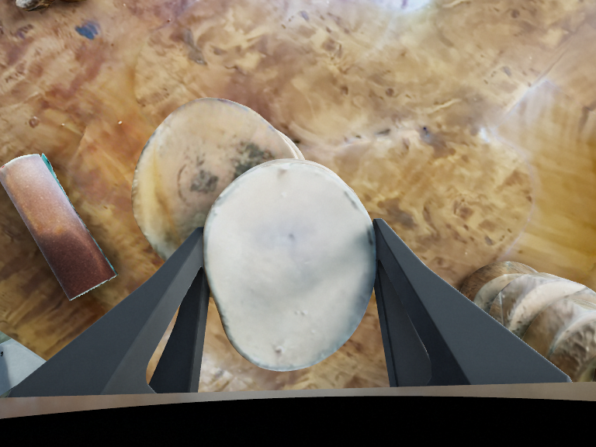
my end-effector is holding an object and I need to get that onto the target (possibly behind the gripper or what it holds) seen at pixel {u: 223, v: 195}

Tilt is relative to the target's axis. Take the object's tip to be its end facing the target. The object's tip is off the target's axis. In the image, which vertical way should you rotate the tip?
Down
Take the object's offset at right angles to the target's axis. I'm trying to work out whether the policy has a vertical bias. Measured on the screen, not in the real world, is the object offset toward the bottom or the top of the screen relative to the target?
Bottom
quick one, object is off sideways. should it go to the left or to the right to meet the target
to the left
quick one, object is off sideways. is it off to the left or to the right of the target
to the right
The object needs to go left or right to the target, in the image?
Left
